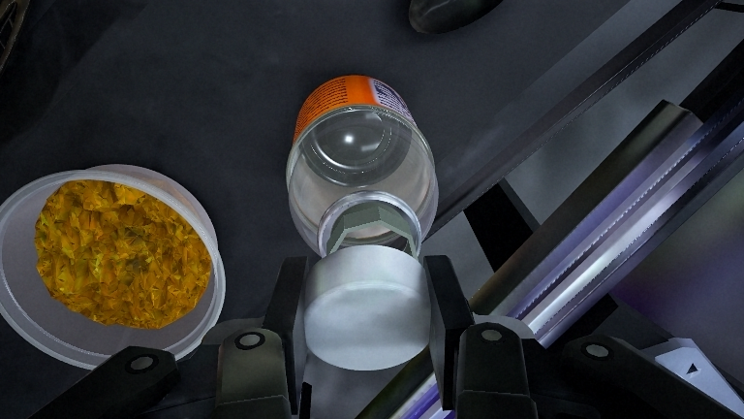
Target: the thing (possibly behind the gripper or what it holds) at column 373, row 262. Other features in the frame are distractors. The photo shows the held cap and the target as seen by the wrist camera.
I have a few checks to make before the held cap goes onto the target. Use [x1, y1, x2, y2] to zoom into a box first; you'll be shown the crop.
[190, 90, 470, 370]
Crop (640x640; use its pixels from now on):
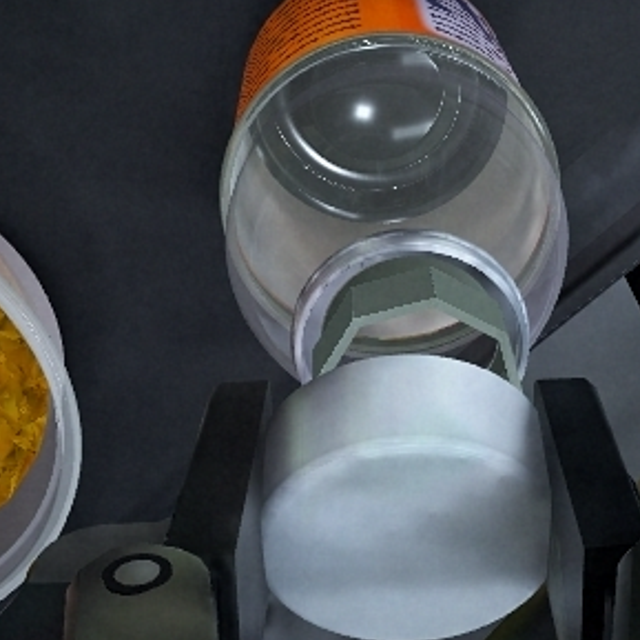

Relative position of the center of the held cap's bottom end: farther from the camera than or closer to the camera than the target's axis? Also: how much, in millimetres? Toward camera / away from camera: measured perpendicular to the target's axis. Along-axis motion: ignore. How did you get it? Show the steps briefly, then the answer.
Leading end at (403, 461), target at (420, 394)
Gap along the axis ≈ 23.0 mm
Pushed straight on, it lands at (394, 367)
Its miss has a component of 29.8 px closer to the camera
Scale that way ≈ 6.52 px/mm
Offset = 29.8 / 6.52 = 4.6 mm
Answer: 4.6 mm closer

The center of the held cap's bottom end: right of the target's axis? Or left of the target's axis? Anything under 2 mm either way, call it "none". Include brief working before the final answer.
Leading end at (403, 461), target at (420, 394)
Gap along the axis ≈ 23.0 mm
Pushed straight on, it lands at (394, 367)
Its miss has a component of 22.7 px left
Scale that way ≈ 7.43 px/mm
Offset = 22.7 / 7.43 = 3.1 mm
Answer: left

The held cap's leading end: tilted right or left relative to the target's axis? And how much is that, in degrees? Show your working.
Leading end at (403, 461)
10 mm back along its center line: (407, 528)
If it were straight, that would be at (408, 510)
The difference has a component of 3.0 px left
At about 8.99 px/mm, that's 3.0 / 8.99 = 0.3 mm
Its rear end leans asin(0.3 / 10) = 2° that way, so its leading end points right
Answer: 2° right

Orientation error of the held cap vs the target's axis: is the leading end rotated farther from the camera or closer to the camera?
closer

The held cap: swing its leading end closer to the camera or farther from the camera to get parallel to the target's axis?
farther
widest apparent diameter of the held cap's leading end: 293 px
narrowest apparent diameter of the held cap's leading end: 201 px
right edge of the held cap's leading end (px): (550, 447)
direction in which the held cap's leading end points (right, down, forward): [-0.05, -0.63, 0.77]
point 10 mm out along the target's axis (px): (425, 433)
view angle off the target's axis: 30°
